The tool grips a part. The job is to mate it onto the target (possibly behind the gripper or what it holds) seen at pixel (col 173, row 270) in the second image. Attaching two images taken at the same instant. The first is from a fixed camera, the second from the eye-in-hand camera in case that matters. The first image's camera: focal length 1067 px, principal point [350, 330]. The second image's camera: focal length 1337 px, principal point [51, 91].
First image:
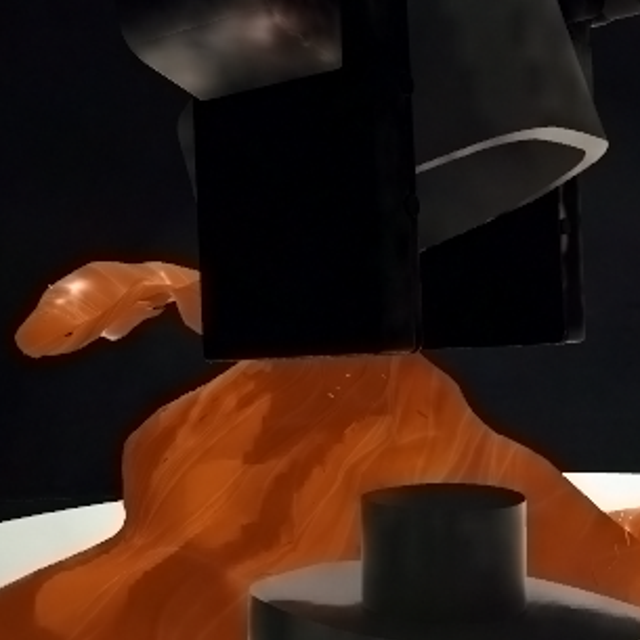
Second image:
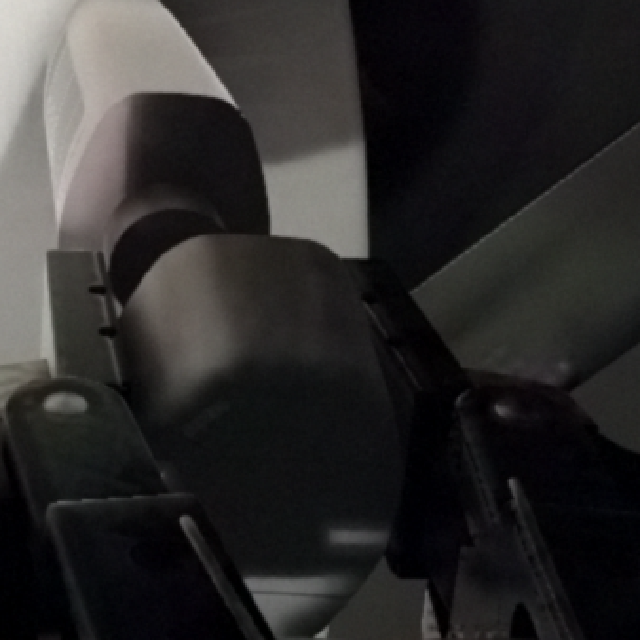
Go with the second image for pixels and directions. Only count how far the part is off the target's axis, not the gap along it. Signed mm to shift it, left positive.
1.6 mm

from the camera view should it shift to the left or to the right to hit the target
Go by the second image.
to the left

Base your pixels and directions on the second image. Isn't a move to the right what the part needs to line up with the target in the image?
No

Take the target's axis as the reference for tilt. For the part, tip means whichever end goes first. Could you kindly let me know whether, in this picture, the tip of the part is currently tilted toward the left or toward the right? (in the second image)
The tip is tilted toward the right.

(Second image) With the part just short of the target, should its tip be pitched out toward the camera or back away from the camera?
Back away from the camera

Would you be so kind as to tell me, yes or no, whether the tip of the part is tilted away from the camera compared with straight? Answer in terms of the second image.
No

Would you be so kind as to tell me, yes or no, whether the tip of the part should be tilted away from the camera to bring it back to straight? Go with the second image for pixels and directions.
Yes

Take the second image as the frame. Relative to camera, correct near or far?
Near

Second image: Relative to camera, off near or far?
Far
